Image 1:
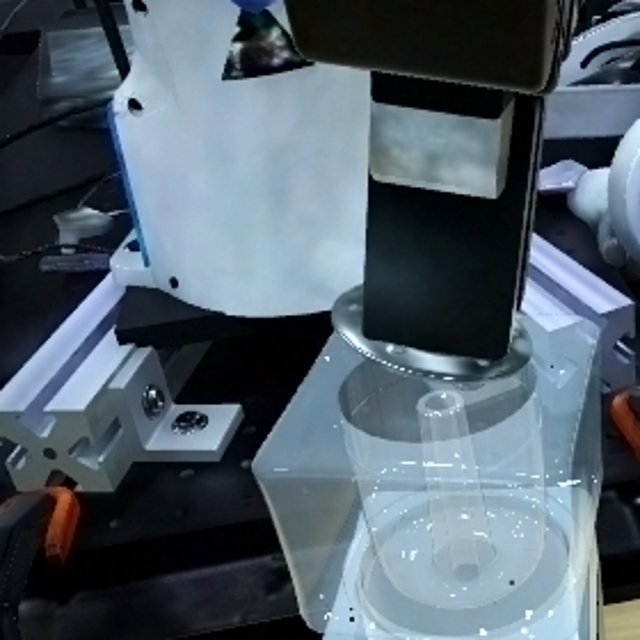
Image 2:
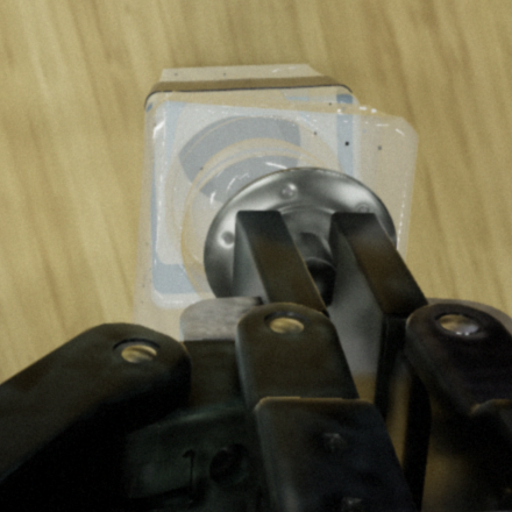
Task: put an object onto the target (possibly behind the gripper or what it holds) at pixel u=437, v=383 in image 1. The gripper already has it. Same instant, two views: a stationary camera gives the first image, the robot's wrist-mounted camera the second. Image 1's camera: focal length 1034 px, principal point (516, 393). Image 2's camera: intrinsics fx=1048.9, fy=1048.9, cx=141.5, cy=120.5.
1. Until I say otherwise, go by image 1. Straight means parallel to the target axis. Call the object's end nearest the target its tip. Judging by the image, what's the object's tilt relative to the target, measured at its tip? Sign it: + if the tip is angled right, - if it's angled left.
-18°
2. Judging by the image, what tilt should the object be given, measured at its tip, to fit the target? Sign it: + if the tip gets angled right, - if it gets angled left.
18°
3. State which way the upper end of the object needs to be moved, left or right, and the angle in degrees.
Left, 18 degrees
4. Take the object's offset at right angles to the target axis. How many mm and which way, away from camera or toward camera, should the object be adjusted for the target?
4.1 mm toward the camera.
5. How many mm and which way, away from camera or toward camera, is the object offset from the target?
4.1 mm away from the camera.
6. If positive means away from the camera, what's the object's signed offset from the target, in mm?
+4.1 mm
